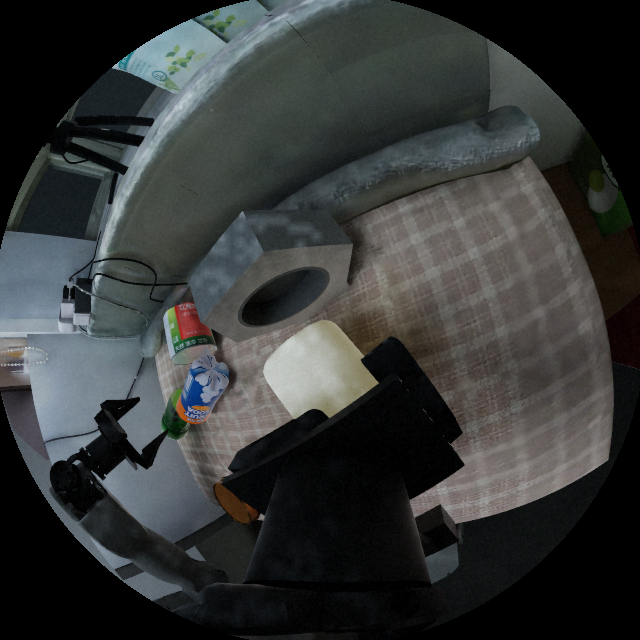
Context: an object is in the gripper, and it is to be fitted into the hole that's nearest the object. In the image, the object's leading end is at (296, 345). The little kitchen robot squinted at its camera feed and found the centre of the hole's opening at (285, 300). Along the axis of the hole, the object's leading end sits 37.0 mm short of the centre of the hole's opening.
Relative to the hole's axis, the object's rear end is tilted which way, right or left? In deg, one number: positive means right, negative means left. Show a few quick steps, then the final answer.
Leading end at (296, 345)
50 mm back along its center line: (334, 393)
If it were straight, that would be at (325, 399)
The difference has a component of 10.5 px right
At about 1.27 px/mm, that's 10.5 / 1.27 = 8.3 mm
Its rear end leans asin(8.3 / 50) = 10° that way, so its leading end points left
=> 10
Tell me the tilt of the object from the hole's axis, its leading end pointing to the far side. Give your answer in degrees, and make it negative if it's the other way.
1
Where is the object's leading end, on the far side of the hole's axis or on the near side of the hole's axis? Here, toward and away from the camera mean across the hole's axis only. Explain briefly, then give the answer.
Leading end at (296, 345), hole at (285, 300)
Gap along the axis ≈ 37.0 mm
Pushed straight in, it lands at (276, 308)
Its miss has a component of 3.0 px to the far side
Scale that way ≈ 0.47 px/mm
Offset = 3.0 / 0.47 = 6.4 mm
=> far side
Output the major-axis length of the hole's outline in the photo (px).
94
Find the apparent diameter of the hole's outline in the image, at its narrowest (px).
39
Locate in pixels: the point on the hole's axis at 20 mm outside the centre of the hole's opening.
(296, 320)
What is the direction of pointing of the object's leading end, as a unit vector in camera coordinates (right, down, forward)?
[-0.62, -0.75, 0.25]
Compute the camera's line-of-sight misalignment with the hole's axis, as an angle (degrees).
66
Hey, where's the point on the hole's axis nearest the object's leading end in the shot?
(305, 338)
